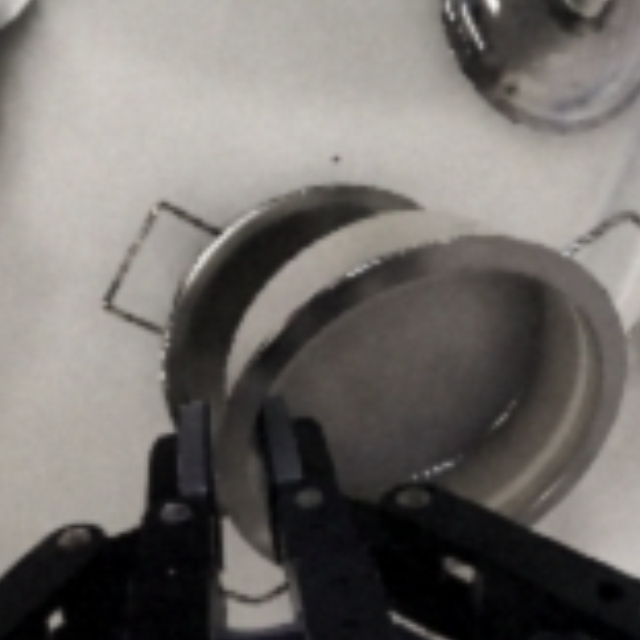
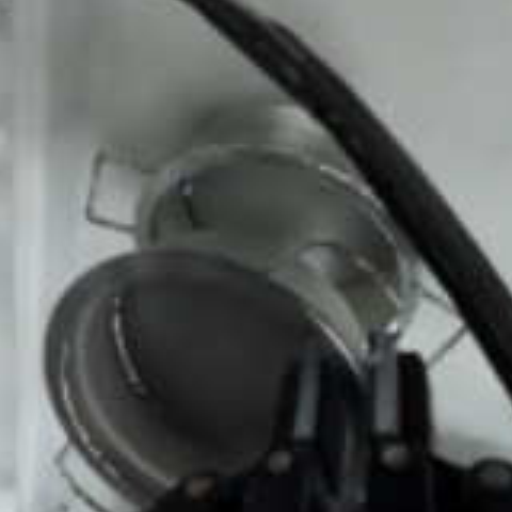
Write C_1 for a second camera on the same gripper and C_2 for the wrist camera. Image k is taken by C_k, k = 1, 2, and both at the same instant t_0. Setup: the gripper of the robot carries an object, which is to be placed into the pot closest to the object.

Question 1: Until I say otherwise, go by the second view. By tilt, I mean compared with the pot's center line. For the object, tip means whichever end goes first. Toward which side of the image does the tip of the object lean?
Right
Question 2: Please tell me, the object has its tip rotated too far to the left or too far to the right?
Too far to the right.
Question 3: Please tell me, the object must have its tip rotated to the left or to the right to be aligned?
To the left.
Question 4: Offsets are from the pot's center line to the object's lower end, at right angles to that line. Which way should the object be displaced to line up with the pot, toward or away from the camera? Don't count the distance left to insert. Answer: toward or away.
toward
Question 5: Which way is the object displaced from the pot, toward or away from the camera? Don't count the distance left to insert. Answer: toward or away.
away
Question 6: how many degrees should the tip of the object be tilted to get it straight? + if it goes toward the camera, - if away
+16°
